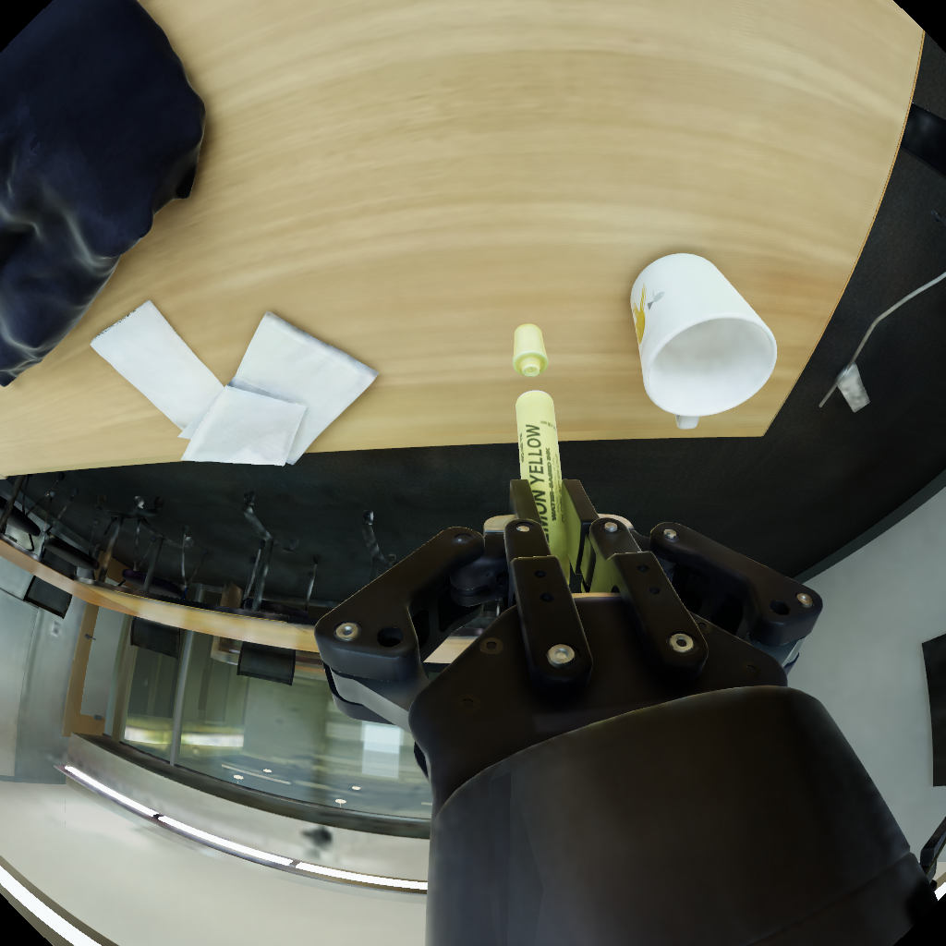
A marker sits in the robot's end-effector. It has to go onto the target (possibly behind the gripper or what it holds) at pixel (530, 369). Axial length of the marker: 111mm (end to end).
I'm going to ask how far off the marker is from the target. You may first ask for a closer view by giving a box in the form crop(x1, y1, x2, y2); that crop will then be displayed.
crop(490, 350, 600, 460)
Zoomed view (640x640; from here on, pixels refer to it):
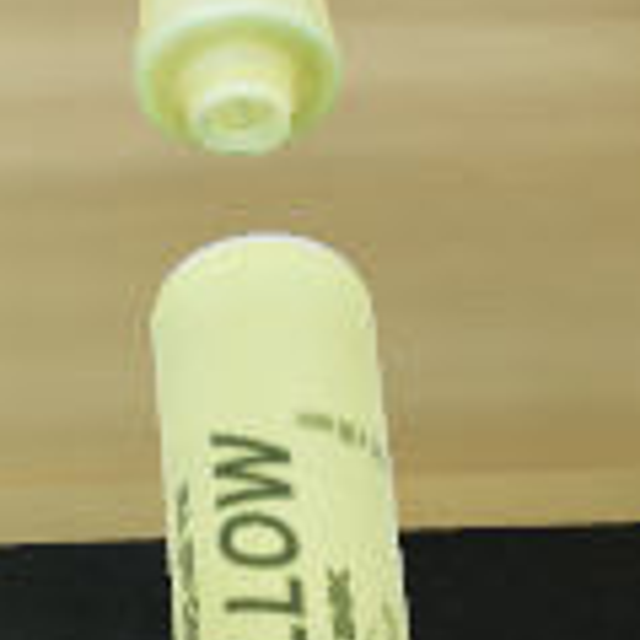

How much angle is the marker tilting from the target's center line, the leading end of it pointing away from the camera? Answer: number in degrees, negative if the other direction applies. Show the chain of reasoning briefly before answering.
If it were straight, the marker would be seen about 49° from end-on
It's seen about 48° from end-on
Its tail end leans 49 - 48 = 1° toward the camera, so its leading end points away from the camera
So: 1

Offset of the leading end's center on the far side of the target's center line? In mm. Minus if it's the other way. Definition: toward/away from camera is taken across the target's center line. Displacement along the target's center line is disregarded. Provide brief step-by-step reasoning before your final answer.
Leading end at [260, 304], target at [240, 110]
Gap along the axis ≈ 20.6 mm
Pushed straight on, it lands at [247, 129]
Its miss has a component of 19.5 px away from the camera
Scale that way ≈ 7.95 px/mm
Offset = 19.5 / 7.95 = 2.5 mm
So: 2.5

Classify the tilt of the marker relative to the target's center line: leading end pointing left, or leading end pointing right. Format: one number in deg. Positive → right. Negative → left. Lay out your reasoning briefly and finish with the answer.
Leading end at [260, 304]
30 mm back along its center line: [289, 594]
If it were straight, that would be at [280, 600]
The difference has a component of 9.1 px right
At about 13.04 px/mm, that's 9.1 / 13.04 = 0.7 mm
Its tail end leans asin(0.7 / 30) = 1° that way, so its leading end points left
So: -1

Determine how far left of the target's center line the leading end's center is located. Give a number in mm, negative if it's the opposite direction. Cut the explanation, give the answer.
-0.5

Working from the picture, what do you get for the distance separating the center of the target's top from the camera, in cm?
22.6 cm

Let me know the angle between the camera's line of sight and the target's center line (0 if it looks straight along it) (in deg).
45

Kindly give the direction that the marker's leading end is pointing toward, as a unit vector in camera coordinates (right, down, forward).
[0.01, -0.84, 0.55]
